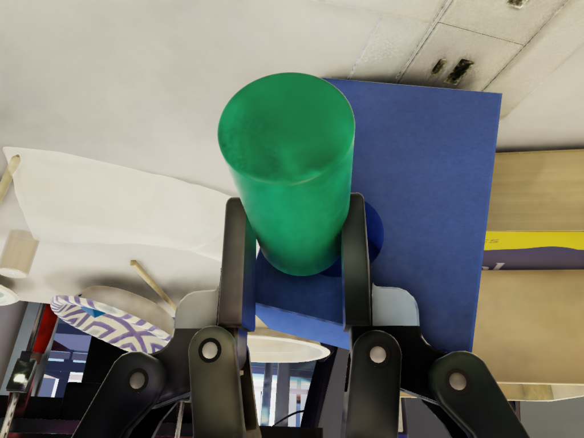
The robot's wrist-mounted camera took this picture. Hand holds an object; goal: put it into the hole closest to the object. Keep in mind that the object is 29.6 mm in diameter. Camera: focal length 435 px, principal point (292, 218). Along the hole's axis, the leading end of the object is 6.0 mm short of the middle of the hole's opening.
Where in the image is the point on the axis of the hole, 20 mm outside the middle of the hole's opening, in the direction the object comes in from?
(331, 206)

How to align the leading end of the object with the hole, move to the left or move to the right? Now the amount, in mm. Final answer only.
Right, 11 mm

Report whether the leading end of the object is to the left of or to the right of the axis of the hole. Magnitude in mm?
Left, 11 mm

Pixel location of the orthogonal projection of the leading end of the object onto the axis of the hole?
(336, 226)

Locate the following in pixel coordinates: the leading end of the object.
(302, 234)

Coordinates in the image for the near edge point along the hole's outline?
(350, 275)

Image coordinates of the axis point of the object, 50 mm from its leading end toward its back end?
(288, 148)

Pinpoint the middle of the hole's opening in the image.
(337, 233)

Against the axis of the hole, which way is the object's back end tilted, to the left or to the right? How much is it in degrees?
Right, 5 deg

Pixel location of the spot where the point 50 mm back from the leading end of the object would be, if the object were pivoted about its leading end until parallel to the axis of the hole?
(268, 147)

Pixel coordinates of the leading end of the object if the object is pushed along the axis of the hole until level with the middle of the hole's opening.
(305, 241)

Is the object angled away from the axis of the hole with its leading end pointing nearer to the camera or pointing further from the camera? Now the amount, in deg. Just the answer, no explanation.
Further, 2 deg

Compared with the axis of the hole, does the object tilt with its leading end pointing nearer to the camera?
No

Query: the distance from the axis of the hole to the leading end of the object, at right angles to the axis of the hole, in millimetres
11 mm
